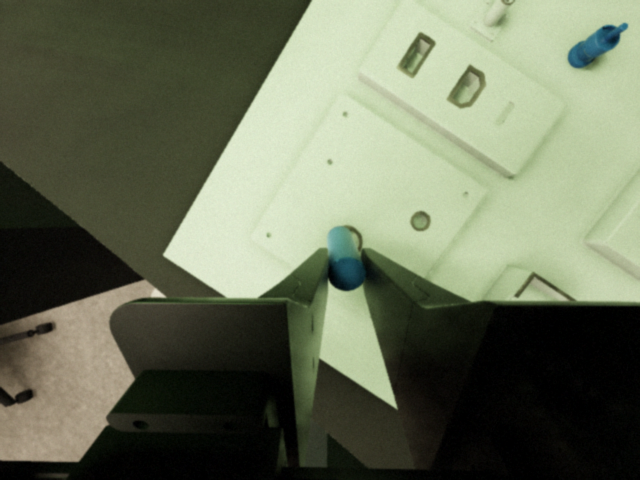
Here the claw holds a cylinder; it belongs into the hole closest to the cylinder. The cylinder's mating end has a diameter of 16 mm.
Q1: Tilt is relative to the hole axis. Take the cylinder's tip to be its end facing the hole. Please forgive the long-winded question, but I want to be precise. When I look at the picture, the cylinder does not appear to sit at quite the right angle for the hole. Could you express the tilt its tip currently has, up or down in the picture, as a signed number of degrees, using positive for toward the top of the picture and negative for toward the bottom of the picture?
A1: +13.6°

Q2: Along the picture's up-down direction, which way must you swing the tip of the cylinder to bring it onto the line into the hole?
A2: Downward

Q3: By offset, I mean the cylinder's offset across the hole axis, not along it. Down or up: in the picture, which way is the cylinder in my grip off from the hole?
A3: up

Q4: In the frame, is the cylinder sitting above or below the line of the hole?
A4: Above

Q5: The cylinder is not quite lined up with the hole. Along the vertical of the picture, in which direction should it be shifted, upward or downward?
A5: Downward

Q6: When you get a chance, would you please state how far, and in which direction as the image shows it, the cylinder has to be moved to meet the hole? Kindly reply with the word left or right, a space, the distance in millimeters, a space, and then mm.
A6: right 4 mm

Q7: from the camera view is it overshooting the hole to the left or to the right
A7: to the left
